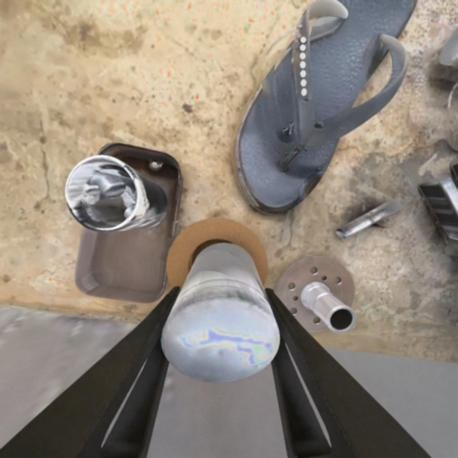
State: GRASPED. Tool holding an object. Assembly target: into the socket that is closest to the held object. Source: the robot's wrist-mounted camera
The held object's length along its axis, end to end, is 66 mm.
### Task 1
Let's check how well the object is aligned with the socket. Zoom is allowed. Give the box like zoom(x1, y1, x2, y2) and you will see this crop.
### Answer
zoom(120, 210, 320, 410)
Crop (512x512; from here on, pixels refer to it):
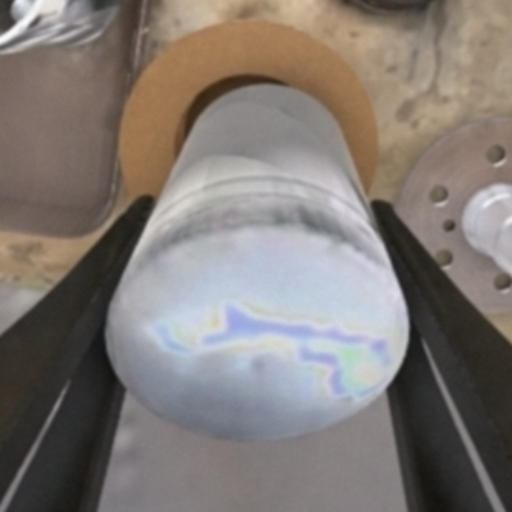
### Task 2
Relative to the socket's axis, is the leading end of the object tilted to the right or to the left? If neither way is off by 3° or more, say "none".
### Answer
none
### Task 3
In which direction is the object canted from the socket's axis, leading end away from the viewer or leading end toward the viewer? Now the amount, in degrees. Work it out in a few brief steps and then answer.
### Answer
If it were straight, the object would be seen about 23° from end-on
It's seen about 35° from end-on
Its back end leans 35 - 23 = 12° away from the viewer, so its leading end points toward the viewer
Answer: 12° toward
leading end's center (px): (266, 159)
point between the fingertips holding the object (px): (263, 212)
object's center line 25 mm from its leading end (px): (265, 210)
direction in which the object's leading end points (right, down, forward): [-0.02, -0.30, 0.95]
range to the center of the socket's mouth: 14.2 cm
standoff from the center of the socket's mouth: 9.6 mm
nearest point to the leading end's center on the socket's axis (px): (247, 161)
